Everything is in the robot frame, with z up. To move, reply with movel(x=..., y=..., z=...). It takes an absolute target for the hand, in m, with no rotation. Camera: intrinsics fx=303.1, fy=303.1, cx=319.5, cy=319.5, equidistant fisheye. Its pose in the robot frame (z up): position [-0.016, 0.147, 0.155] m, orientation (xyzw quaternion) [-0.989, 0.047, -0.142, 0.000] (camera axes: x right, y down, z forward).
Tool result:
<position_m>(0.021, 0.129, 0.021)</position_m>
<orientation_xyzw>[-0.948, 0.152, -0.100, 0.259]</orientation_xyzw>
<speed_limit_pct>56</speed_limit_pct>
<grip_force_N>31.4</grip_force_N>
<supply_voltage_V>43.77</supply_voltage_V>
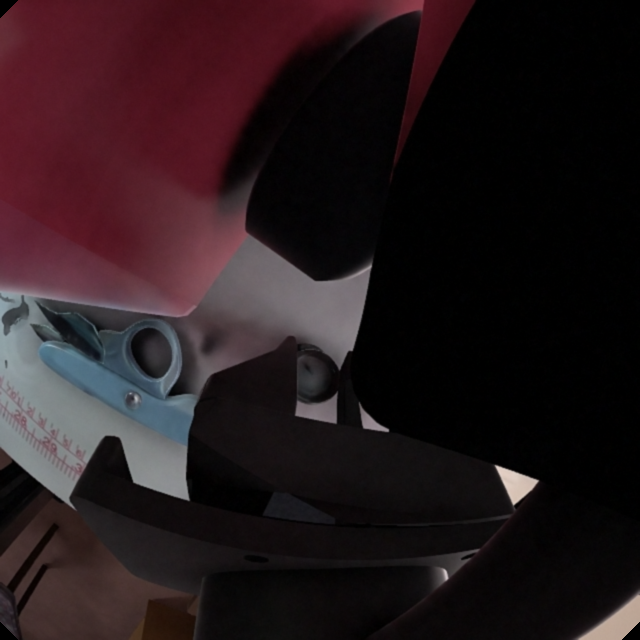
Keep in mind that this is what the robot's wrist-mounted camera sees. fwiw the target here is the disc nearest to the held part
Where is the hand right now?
(0.021, 0.129, 0.021)
